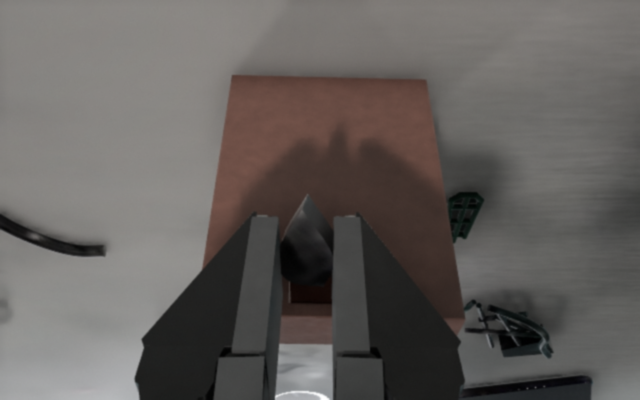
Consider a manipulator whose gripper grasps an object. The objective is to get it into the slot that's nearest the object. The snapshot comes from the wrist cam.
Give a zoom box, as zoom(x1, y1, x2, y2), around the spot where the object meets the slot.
zoom(210, 180, 400, 370)
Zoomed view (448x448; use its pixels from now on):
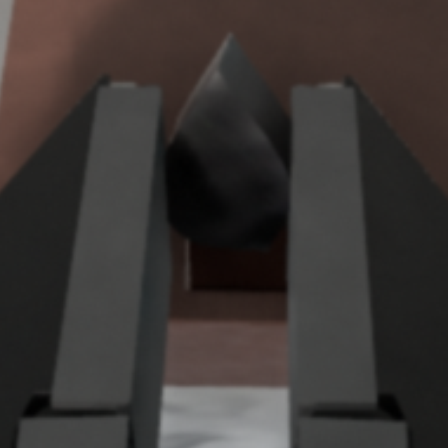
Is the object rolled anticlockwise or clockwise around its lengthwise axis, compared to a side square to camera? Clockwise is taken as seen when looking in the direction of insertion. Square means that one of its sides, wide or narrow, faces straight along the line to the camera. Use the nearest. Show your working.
Across its leading end, its midline runs from (182, 222) to (273, 238)
Square to the camera, that would run from (180, 229) to (274, 231)
So it's rolled about 12° clockwise
=> Clockwise
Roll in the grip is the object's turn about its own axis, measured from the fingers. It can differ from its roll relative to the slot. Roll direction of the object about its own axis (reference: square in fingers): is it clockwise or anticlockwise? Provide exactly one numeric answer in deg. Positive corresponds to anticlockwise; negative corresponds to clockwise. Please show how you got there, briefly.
Across its leading end, its midline runs from (182, 222) to (273, 238)
Square in the fingers, that would run from (180, 229) to (274, 231)
So it's rolled about 11° clockwise
=> -11
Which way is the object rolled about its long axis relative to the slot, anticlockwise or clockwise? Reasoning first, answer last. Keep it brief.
Across its leading end, its midline runs from (182, 222) to (273, 238)
Matched to the slot, that would run from (180, 229) to (274, 231)
So it's rolled about 12° clockwise
=> Clockwise
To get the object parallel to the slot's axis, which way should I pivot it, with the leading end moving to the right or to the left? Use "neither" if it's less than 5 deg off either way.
neither
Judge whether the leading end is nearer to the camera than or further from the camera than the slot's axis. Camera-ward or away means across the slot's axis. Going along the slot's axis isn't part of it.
Nearer
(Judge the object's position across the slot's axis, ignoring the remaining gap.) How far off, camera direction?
3.1 mm too close to the camera.
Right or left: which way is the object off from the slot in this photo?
It's off to the left.
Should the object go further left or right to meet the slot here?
right
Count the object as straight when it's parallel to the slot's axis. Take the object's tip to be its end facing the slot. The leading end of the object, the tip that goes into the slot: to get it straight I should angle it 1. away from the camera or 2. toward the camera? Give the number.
1
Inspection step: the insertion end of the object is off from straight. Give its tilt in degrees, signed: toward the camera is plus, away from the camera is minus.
12°
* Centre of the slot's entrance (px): (259, 259)
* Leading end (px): (227, 230)
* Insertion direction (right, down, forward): [-0.02, 0.60, 0.80]
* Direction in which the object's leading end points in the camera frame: [-0.03, 0.76, 0.65]
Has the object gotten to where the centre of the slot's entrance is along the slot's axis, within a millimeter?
No
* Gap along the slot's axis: 12.0 mm
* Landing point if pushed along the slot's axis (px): (227, 282)
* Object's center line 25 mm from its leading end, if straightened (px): (229, 96)
